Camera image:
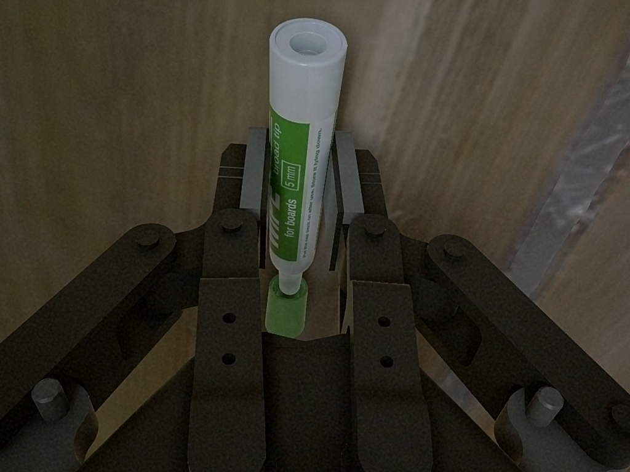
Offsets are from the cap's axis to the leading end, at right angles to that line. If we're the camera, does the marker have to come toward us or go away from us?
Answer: away from us
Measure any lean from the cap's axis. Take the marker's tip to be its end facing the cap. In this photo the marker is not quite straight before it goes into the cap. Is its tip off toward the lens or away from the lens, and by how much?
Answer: Away from the lens, 12°
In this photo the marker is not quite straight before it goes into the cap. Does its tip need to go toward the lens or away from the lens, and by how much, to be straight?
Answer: Toward the lens, 12°
